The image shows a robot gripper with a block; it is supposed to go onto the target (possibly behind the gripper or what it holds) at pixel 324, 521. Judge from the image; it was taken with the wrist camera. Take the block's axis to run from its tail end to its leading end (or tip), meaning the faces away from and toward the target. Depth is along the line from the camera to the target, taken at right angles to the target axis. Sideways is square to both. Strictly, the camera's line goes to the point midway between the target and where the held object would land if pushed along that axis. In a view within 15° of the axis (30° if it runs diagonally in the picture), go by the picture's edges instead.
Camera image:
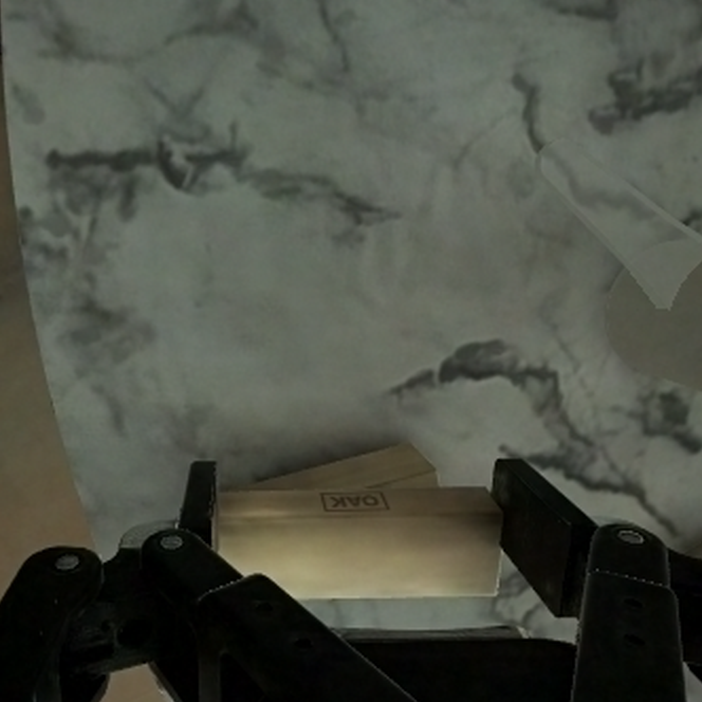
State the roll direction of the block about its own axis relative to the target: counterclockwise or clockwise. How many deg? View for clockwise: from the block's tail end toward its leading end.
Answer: Clockwise, 13°
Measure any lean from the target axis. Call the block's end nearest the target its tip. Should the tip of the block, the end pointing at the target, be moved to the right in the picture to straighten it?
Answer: No
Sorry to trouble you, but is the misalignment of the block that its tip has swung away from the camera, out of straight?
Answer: No
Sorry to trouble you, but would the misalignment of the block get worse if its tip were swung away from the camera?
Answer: No
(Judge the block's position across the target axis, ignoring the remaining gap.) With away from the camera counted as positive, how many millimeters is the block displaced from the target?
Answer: -3.6 mm
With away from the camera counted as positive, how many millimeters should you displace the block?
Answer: 3.6 mm
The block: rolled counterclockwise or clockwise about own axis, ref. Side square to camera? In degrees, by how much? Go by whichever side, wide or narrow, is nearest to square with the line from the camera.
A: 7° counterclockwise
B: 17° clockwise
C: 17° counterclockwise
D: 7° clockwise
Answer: B
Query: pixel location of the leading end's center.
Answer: (347,528)
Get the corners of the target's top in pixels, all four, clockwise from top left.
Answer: (200,531), (438,468), (447,513), (213,574)
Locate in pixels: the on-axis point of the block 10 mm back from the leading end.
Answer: (354,548)
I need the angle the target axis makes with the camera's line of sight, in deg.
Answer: 28°
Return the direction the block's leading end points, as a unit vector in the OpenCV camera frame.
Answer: [-0.01, -0.31, 0.95]
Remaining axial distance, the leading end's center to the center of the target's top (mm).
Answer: 14.9 mm
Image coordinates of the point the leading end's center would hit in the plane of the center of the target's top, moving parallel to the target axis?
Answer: (336,505)
